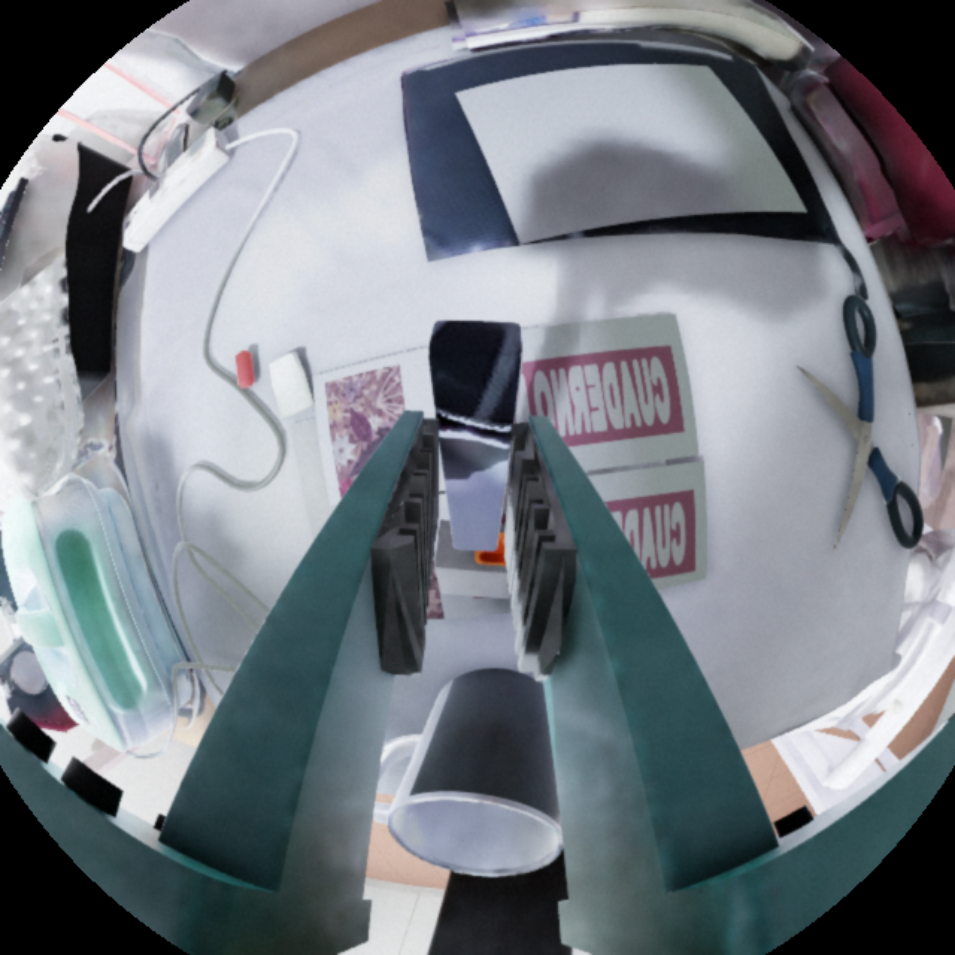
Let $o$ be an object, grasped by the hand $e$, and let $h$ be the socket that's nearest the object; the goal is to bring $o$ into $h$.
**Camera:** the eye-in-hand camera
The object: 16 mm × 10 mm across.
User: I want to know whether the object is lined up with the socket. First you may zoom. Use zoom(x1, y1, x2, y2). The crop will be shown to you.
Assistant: zoom(410, 420, 590, 600)
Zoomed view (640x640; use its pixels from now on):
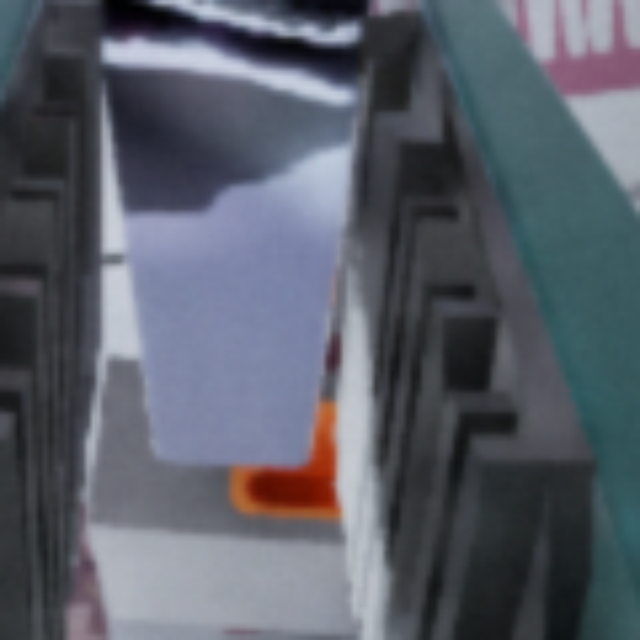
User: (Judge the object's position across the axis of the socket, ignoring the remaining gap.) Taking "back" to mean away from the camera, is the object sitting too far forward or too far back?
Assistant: too far forward
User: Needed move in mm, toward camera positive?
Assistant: -3 mm
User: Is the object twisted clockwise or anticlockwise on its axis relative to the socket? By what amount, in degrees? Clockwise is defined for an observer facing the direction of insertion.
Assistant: Anticlockwise, 2°
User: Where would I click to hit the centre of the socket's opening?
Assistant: (328, 459)
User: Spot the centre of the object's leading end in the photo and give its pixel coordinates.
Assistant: (233, 423)
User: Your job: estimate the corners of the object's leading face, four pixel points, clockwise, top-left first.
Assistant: (160, 376), (312, 383), (310, 472), (153, 464)
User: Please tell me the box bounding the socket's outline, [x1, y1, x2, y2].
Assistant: [244, 404, 409, 514]
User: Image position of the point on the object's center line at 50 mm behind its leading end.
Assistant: (234, 163)
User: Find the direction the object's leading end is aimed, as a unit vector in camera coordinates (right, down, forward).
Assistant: [0.00, 0.51, 0.86]
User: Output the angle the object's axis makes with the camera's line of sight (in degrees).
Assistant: 22°
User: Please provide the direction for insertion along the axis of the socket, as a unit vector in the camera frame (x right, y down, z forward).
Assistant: [-0.02, 0.52, 0.86]
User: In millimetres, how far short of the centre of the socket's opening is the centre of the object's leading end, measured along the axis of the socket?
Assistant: 16 mm
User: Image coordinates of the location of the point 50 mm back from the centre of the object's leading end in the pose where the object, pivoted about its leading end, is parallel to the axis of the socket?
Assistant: (242, 161)
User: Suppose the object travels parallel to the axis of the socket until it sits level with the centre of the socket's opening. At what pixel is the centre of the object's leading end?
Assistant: (232, 476)
